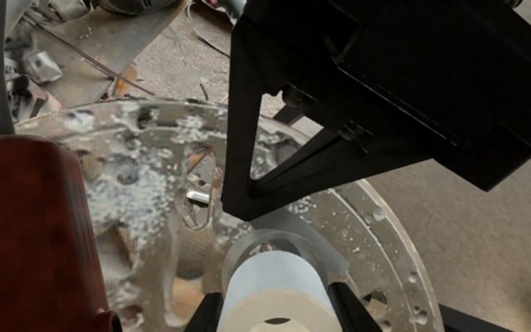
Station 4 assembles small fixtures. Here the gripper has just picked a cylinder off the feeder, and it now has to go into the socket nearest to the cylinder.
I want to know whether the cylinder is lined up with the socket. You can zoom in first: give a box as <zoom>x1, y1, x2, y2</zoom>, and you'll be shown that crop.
<zoom>190, 162, 360, 332</zoom>
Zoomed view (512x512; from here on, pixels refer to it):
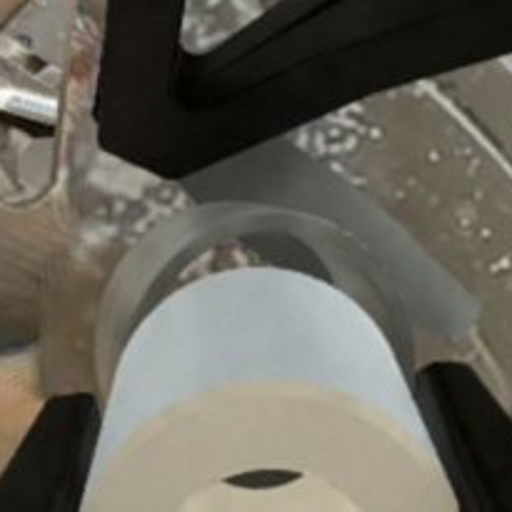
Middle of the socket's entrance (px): (274, 371)
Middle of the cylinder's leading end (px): (257, 405)
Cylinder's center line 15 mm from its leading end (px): (262, 473)
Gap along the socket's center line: 6.0 mm
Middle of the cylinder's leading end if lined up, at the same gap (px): (289, 383)
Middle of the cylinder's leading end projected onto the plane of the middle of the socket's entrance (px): (243, 392)
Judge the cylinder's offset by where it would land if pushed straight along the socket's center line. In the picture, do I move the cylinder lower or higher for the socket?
Move it higher in the picture.
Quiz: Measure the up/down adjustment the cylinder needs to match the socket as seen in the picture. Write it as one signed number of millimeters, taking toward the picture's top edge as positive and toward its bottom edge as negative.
+2.3 mm
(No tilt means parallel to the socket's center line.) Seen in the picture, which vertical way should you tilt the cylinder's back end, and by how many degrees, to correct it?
Up, 11°
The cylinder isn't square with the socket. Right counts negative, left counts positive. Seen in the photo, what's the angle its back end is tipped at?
15°
